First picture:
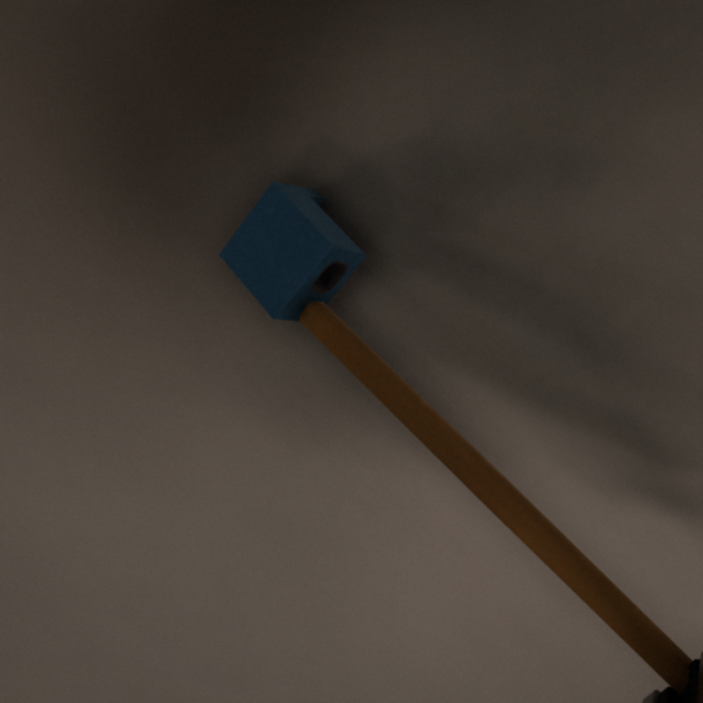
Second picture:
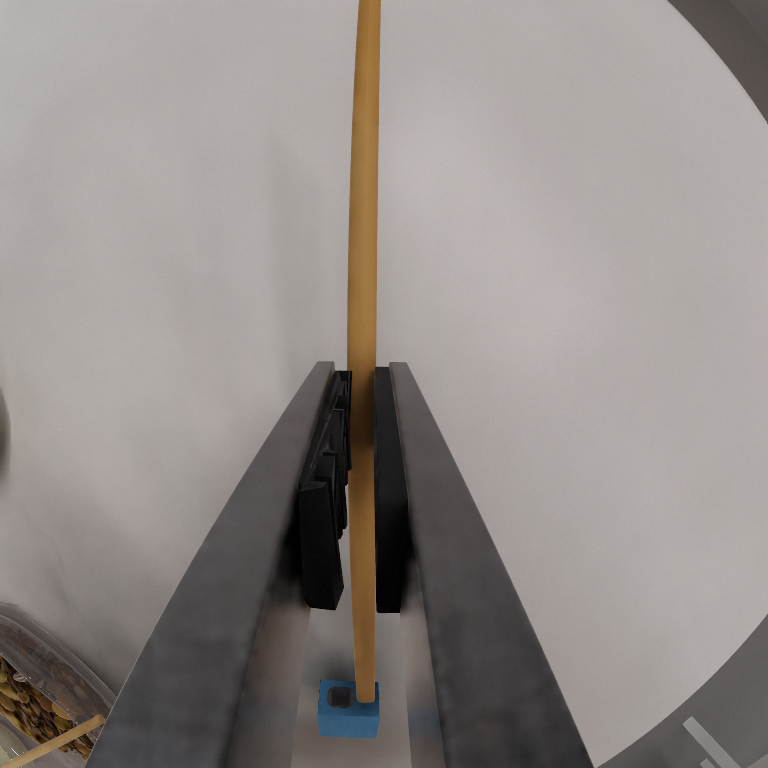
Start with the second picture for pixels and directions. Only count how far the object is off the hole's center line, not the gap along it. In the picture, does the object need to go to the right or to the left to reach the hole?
It needs to go to the left.
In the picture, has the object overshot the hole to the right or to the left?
It has overshot to the right.
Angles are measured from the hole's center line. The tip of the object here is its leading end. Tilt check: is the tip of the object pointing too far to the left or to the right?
right
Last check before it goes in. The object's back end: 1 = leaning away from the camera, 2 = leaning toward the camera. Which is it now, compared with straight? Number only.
1
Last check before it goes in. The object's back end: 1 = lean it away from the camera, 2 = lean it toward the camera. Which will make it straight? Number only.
2
